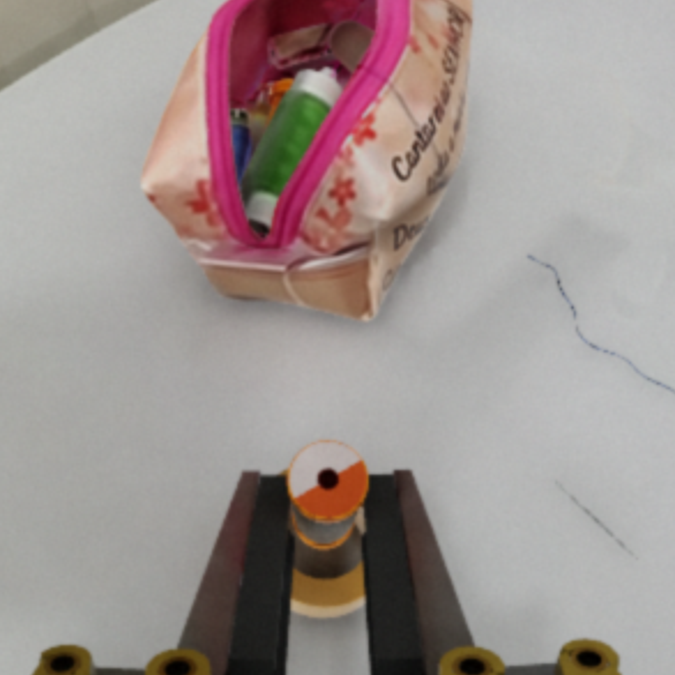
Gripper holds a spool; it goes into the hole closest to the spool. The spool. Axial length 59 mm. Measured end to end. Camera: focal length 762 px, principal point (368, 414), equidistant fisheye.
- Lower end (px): (323, 519)
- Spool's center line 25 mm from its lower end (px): (325, 504)
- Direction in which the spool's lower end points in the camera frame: [-0.07, 0.28, 0.96]
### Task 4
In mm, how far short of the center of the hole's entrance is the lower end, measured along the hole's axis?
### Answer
Unclear when looking along the axis: roughly 0 to 14 mm. A look from the side would settle it.
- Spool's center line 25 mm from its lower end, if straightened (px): (326, 492)
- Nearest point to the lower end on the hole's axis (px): (323, 528)
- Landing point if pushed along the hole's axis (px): (323, 523)
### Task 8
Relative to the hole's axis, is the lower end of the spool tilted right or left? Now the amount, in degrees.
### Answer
0.0°
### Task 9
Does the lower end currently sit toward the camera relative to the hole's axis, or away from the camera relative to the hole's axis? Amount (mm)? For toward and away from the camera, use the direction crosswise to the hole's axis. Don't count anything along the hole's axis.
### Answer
Away, 2.7 mm
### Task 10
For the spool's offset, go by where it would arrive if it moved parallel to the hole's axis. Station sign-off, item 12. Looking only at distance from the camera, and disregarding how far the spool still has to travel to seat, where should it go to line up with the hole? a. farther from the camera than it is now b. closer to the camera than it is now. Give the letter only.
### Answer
b
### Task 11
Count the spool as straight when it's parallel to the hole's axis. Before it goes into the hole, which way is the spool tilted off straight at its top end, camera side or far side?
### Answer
Camera side
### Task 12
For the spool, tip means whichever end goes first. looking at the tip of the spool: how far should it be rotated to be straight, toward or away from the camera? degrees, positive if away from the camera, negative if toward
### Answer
-7.3°
